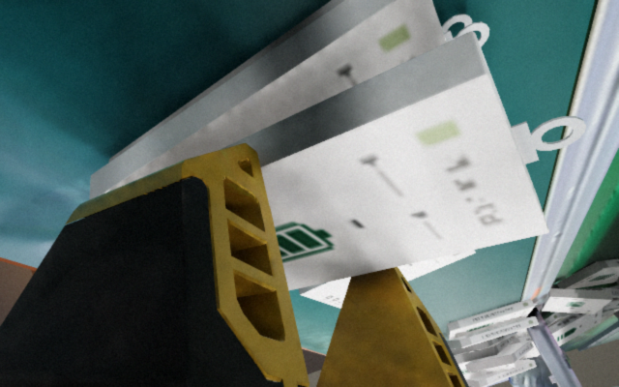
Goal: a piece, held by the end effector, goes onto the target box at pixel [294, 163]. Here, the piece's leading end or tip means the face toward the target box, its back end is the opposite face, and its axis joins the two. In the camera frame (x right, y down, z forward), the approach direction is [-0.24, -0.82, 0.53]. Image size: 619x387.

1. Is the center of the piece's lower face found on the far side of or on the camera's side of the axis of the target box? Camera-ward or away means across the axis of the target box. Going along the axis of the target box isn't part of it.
Camera's side

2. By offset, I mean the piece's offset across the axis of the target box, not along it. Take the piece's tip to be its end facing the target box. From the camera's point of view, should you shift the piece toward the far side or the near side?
The far side

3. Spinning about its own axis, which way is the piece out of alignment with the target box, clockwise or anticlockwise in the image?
It's out anticlockwise.

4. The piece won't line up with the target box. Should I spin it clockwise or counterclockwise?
Spin it 4° clockwise.

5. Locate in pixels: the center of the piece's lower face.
[308, 203]

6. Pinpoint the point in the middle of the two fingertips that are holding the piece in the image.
[318, 216]

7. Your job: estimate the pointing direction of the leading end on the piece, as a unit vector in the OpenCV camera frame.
[0.01, -0.85, 0.53]

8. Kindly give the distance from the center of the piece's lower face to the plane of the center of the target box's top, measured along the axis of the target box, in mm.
23.2 mm

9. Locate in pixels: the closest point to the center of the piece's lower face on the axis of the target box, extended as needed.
[309, 213]

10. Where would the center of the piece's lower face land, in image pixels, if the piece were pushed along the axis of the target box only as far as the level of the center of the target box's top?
[293, 152]
